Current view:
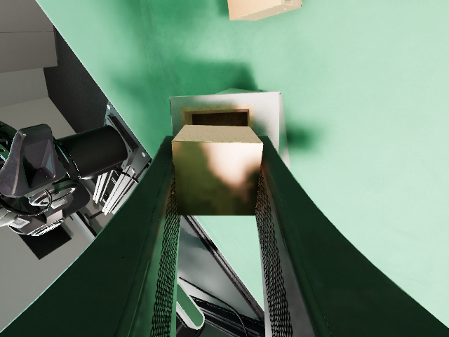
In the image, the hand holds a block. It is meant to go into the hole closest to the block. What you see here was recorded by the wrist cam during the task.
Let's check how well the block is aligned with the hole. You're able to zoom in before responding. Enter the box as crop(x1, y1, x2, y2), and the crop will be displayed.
crop(140, 100, 280, 240)
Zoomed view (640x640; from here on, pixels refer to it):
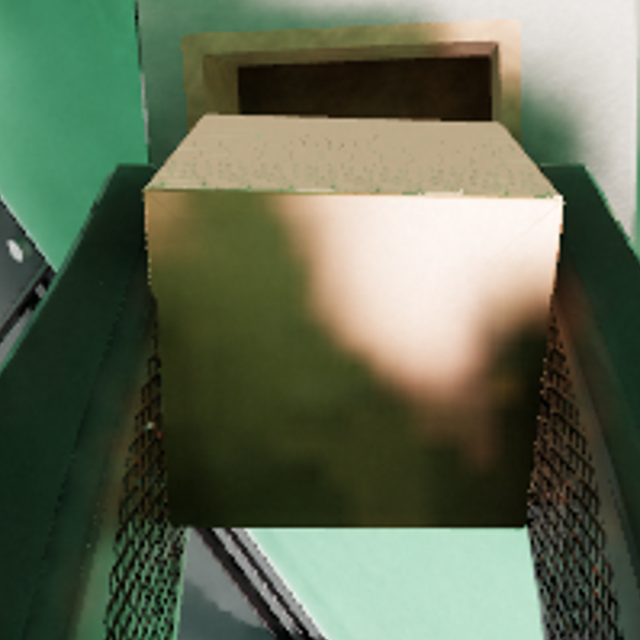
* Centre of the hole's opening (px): [355, 192]
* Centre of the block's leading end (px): [350, 254]
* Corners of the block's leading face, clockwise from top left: [202, 113], [502, 122], [480, 377], [213, 373]
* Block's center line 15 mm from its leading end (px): [351, 305]
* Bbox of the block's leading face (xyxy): [202, 113, 502, 377]
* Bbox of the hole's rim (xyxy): [201, 39, 504, 332]
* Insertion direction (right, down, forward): [0.06, -0.19, 0.98]
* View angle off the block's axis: 19 deg
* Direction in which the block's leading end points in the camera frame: [-0.04, -0.39, 0.92]
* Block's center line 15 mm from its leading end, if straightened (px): [335, 274]
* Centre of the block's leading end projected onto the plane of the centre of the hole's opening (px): [356, 246]
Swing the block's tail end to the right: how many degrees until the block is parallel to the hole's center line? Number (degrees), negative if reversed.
-5
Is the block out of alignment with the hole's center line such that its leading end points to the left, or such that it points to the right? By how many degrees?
5 deg left
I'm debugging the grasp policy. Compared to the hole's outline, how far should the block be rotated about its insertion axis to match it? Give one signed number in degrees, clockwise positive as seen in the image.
-4°
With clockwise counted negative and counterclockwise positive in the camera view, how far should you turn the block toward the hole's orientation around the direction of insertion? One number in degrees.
+4°
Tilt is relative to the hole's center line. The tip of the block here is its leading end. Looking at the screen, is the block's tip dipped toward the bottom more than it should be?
No
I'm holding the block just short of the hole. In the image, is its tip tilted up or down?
Up
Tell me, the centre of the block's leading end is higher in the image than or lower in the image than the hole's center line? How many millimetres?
6.3 mm lower
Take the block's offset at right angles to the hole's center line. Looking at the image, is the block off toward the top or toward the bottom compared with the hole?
It's off toward the bottom of the image.
